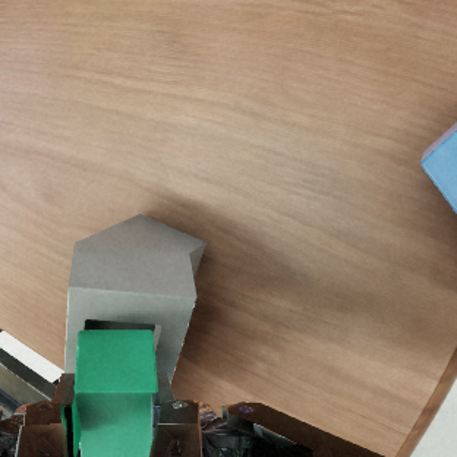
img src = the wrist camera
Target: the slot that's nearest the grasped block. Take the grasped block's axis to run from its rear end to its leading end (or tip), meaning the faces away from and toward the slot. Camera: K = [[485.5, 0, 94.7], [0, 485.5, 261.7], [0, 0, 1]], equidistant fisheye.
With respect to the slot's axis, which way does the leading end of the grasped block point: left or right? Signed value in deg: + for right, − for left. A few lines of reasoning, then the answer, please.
Leading end at (115, 376)
20 mm back along its center line: (115, 417)
If it were straight, that would be at (114, 416)
The difference has a component of 0.6 px right
At about 2.58 px/mm, that's 0.6 / 2.58 = 0.2 mm
Its rear end leans asin(0.2 / 20) = 1° that way, so its leading end points left
So: -1

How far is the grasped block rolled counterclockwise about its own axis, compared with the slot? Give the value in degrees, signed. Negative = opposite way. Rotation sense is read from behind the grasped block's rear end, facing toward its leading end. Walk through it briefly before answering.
Across its leading end, its midline runs from (81, 376) to (149, 376)
Matched to the slot, that would run from (81, 374) to (149, 378)
So it's rolled about 6° counterclockwise
So: 6
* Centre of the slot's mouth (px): (115, 371)
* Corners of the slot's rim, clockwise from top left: (84, 318), (162, 324), (139, 413), (76, 408)
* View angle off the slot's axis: 51 degrees
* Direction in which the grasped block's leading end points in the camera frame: [0.03, -0.64, 0.77]

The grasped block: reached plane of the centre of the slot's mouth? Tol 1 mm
No
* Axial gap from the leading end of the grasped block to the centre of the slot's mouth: 4.2 mm
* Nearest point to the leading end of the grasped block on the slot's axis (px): (114, 379)
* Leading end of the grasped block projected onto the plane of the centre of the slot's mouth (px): (115, 369)
